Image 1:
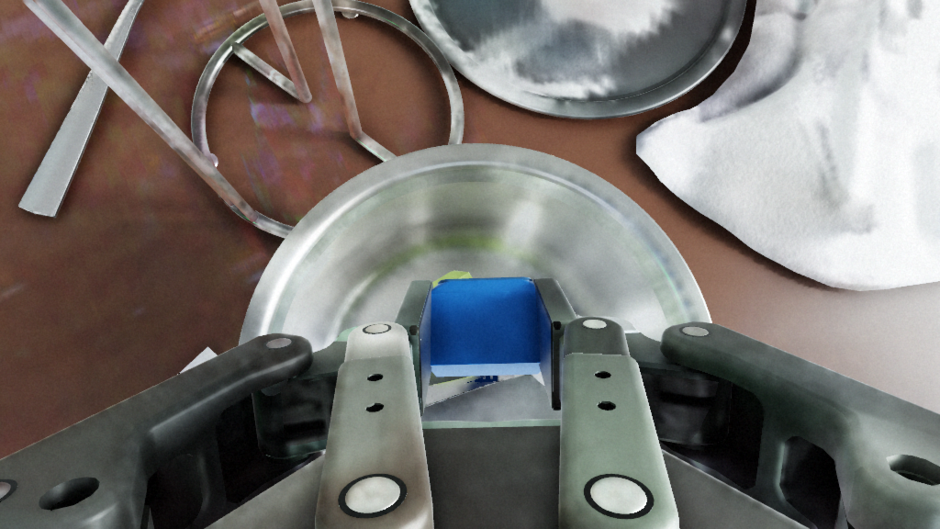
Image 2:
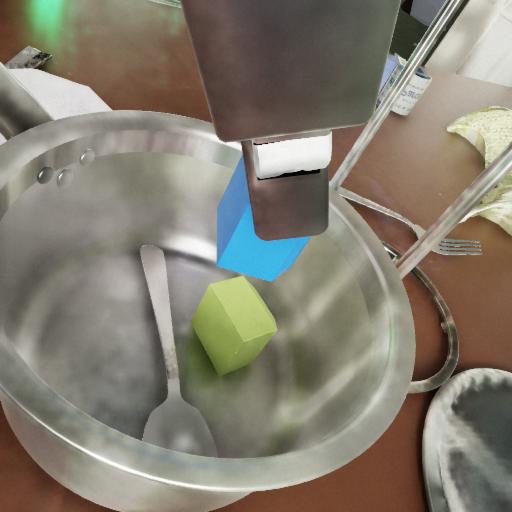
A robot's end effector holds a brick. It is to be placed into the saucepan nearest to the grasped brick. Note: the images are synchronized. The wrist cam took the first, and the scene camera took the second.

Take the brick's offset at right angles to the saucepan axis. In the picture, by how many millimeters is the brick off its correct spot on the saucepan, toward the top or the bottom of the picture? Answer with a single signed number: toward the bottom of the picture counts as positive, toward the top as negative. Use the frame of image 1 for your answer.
-8.5 mm
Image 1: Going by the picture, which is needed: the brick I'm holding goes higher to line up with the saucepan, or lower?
lower
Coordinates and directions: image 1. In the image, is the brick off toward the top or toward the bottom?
Top
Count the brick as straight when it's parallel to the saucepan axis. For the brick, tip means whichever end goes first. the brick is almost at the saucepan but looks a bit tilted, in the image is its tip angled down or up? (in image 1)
its tip is angled down.
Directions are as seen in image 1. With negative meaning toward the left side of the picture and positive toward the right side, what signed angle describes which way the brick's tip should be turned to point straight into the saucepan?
-6°
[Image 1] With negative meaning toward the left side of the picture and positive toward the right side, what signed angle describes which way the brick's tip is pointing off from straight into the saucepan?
+6°
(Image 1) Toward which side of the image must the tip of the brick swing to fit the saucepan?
Left
